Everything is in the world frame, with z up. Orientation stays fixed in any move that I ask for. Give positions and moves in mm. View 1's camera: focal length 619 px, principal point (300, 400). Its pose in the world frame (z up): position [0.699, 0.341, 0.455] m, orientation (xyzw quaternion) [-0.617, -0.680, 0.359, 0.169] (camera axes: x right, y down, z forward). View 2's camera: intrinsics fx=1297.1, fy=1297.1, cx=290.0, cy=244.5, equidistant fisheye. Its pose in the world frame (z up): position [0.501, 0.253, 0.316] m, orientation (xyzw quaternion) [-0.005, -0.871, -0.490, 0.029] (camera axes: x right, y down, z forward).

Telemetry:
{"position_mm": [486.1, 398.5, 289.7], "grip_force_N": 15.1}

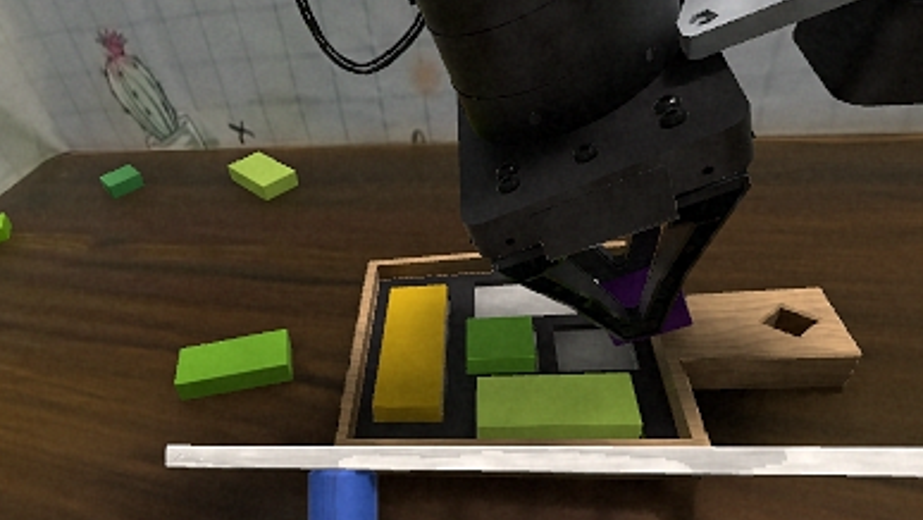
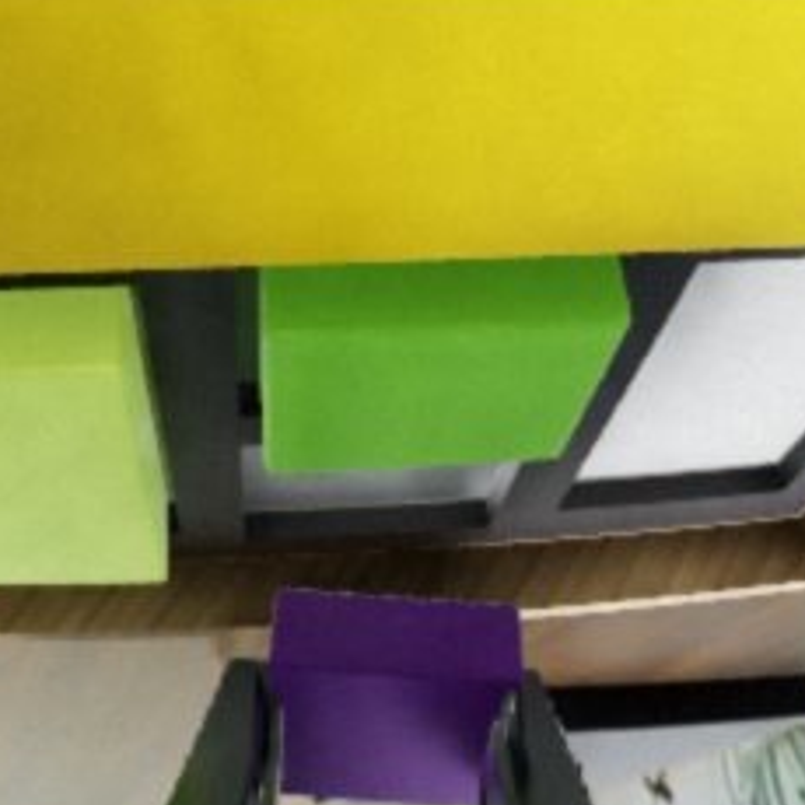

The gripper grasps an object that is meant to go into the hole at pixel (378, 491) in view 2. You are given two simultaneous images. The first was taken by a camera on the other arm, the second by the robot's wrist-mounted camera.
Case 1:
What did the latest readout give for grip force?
15.1 N
